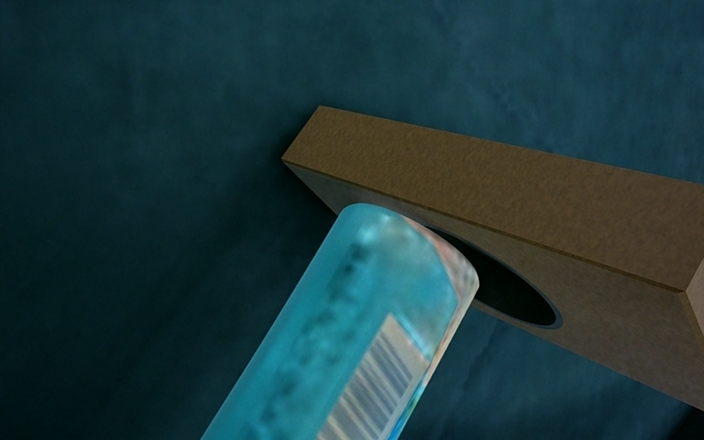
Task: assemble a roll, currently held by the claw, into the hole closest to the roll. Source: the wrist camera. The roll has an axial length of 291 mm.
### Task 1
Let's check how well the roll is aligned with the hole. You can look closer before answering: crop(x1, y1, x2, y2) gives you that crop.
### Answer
crop(170, 10, 600, 440)
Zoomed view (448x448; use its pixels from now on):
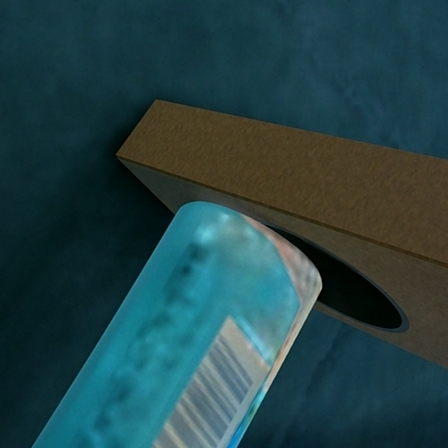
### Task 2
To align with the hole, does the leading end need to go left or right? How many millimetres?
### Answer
Right, 19.6 mm
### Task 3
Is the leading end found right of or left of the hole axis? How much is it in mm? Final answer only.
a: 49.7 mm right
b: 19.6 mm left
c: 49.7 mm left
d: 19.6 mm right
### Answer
b
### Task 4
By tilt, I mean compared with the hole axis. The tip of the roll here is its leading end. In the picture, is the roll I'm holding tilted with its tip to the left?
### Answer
Yes
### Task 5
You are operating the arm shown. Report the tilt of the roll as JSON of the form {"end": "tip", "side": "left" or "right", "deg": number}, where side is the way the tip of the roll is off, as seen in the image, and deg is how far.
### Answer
{"end": "tip", "side": "left", "deg": 3}
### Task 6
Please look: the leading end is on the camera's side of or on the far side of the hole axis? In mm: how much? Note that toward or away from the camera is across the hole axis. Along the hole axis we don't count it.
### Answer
Camera's side, 1.1 mm
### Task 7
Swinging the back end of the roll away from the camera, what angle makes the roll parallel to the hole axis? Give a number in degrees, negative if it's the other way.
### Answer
2
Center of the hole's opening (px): (317, 276)
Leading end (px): (253, 244)
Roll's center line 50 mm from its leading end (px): (160, 404)
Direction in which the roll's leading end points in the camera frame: [0.51, -0.82, 0.25]
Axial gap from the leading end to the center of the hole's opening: 2.0 mm
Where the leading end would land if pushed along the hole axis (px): (257, 238)
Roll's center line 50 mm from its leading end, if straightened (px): (153, 399)
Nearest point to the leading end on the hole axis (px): (313, 283)
